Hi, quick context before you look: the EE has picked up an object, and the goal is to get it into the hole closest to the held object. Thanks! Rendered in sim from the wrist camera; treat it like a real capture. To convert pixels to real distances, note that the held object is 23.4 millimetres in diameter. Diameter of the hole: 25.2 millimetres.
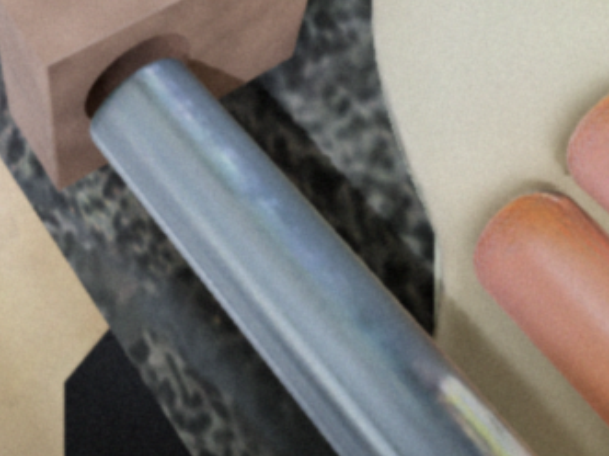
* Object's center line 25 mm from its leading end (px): [216, 194]
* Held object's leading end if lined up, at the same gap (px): [147, 90]
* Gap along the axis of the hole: 3.2 mm
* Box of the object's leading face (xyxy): [88, 55, 182, 140]

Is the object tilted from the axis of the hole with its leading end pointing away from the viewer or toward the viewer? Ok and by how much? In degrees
4 deg toward

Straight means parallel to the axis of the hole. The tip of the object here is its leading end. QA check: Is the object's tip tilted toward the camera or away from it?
The tip is tilted 4° toward the camera.
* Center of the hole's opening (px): [139, 78]

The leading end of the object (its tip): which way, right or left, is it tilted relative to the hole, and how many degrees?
Left, 3°

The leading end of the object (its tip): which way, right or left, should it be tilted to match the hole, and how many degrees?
Right, 3°
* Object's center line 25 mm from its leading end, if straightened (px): [208, 197]
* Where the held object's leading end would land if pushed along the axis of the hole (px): [128, 87]

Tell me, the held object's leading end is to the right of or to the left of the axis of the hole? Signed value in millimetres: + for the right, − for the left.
-2.7

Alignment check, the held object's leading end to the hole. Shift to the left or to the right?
Right
